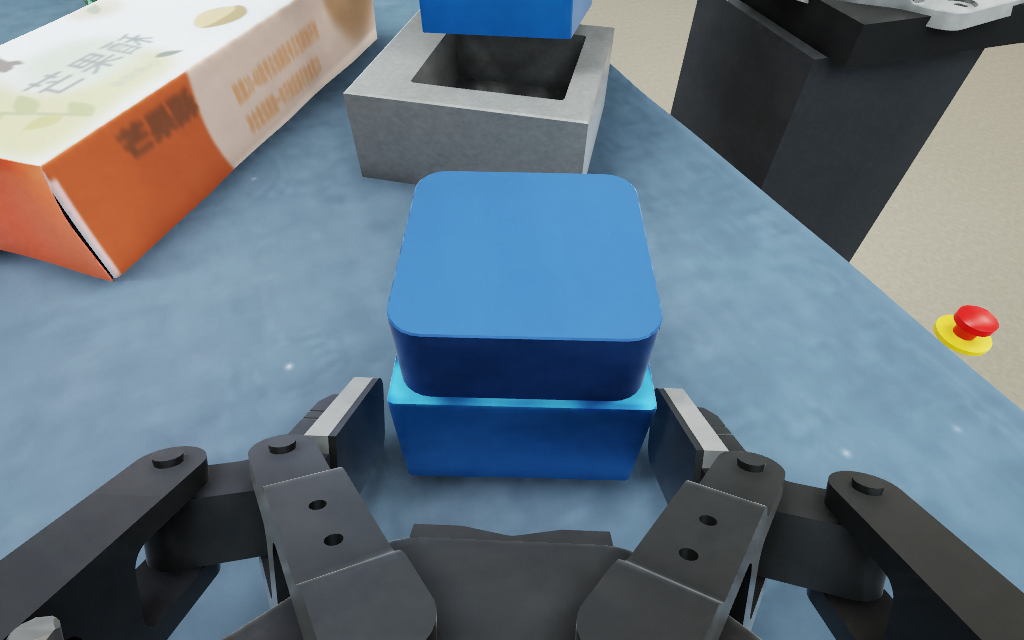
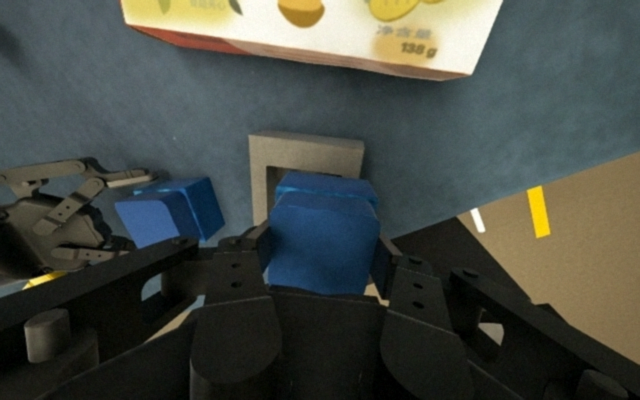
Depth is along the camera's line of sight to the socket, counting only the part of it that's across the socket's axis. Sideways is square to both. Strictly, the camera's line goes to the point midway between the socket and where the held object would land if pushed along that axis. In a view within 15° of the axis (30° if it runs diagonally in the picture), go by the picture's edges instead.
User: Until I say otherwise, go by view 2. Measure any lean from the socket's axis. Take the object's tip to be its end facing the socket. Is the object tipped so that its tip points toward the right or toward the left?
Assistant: Its tip points toward the left.
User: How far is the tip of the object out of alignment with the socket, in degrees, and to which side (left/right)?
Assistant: 6 degrees, left
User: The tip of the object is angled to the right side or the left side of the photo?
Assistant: It is angled to the left side.
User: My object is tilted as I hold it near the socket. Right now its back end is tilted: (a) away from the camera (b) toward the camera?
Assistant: b
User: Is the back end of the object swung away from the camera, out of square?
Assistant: No
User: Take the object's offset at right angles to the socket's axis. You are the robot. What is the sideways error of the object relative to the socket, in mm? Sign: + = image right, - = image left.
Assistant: +19.9 mm
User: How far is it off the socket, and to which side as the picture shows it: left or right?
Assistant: 19.9 mm to the right
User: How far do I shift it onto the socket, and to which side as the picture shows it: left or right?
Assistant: 19.9 mm to the left
